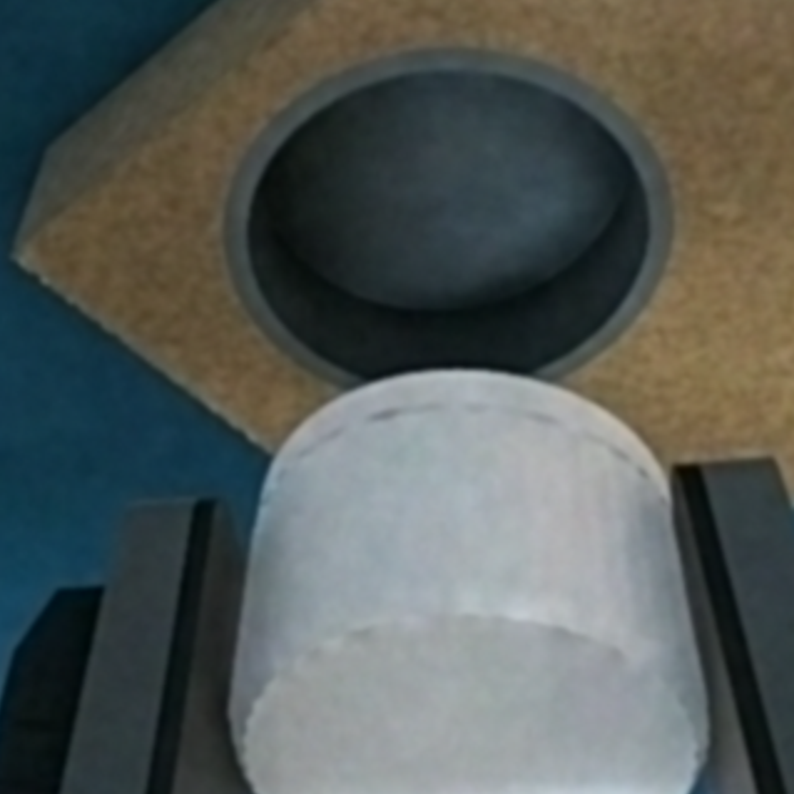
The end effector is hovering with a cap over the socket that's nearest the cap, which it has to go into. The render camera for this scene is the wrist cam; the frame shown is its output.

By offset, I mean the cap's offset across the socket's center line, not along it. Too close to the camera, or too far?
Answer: Too far.
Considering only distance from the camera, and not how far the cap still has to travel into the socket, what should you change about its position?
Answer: Move it closer to the camera
